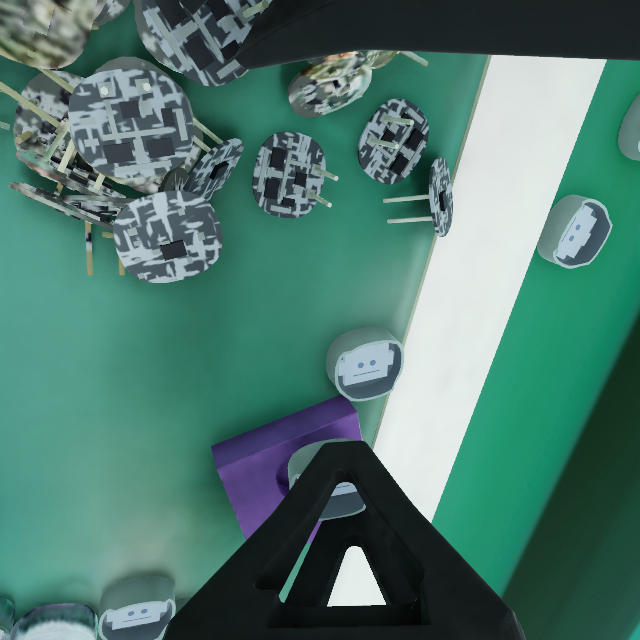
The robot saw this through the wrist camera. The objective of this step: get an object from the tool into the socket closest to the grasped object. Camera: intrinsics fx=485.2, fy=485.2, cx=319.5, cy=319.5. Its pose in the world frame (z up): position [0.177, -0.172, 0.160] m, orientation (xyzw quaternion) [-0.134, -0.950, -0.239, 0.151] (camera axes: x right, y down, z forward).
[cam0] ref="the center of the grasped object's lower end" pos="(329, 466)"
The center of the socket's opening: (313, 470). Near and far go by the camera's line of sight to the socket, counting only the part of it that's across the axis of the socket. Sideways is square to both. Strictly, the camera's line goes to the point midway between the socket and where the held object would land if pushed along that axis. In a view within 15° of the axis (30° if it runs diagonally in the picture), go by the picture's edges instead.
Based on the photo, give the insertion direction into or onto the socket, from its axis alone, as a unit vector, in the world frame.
[0.00, 0.00, -1.00]
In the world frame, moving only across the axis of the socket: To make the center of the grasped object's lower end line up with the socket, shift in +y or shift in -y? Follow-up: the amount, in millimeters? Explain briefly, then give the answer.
Move right ≈ -5.9 mm, along [-0.99, -0.16, 0.00]
Move away from the camera ≈ 14.3 mm, along [-0.16, 0.99, 0.00]
y: -5.9 × -0.16 + 14.3 × 0.99 = 15.1 mm
Answer: 15.1 mm +y
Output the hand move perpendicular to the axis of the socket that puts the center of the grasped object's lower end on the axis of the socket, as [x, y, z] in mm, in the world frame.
[3.5, 15.0, 0.0]
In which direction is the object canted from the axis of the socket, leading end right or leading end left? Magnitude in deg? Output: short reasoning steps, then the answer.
Leading end at (329, 466)
10 mm back along its center line: (333, 488)
If it were straight, that would be at (340, 486)
The difference has a component of 7.2 px left
At about 3.04 px/mm, that's 7.2 / 3.04 = 2.4 mm
Its back end leans asin(2.4 / 10) = 14° that way, so its leading end points right
Answer: 14° right
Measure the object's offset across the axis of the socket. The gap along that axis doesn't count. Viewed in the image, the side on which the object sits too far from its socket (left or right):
Right
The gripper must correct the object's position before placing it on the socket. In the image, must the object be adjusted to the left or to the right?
To the left
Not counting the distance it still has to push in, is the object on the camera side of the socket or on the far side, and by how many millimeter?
On the camera side, 14.3 mm.
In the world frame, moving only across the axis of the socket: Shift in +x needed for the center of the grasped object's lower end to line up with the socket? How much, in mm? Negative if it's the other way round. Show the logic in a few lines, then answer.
Move right ≈ -5.9 mm, along [-0.99, -0.16, 0.00]
Move away from the camera ≈ 14.3 mm, along [-0.16, 0.99, 0.00]
x: -5.9 × -0.99 + 14.3 × -0.16 = 3.6 mm
Answer: 3.6
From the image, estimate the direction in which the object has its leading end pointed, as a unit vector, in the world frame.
[-0.24, 0.01, -0.97]
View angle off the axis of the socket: 47°
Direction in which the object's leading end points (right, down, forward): [-0.12, -0.47, 0.87]
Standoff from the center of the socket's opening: 15.1 mm
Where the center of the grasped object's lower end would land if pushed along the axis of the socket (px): (314, 439)
